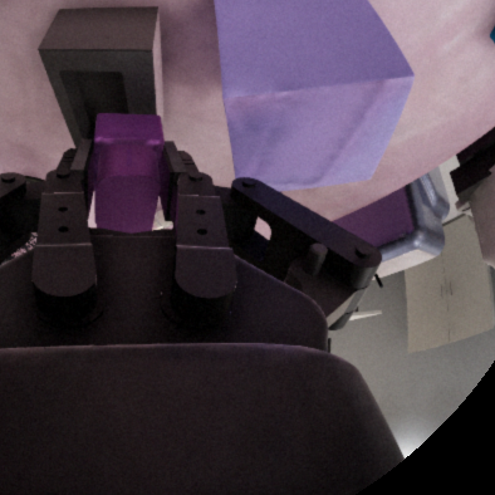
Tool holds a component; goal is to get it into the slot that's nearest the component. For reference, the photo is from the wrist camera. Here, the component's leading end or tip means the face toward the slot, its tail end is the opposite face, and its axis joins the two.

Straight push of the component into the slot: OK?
Not yet. Tilt the component's tail end 6° left and 18° farther from the camera, pivoting on its leading end. Turn it 8° counterclockwise, as seen from its tail end. Move the component 18.4 mm left and 9.0 mm closer to the camera. Then slide it straight in.
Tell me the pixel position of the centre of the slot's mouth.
(100, 114)
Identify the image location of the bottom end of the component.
(125, 163)
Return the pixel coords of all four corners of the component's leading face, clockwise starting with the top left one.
(96, 112), (161, 114), (148, 202), (96, 200)
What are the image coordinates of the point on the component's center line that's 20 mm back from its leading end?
(125, 191)
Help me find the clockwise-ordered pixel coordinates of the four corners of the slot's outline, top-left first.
(58, 70), (122, 71), (134, 149), (84, 145)
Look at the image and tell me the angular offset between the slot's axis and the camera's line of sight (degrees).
53
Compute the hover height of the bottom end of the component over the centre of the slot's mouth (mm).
20.6
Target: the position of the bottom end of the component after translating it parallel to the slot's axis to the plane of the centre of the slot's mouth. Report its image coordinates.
(131, 131)
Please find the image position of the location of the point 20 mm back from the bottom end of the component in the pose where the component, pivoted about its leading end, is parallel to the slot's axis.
(118, 197)
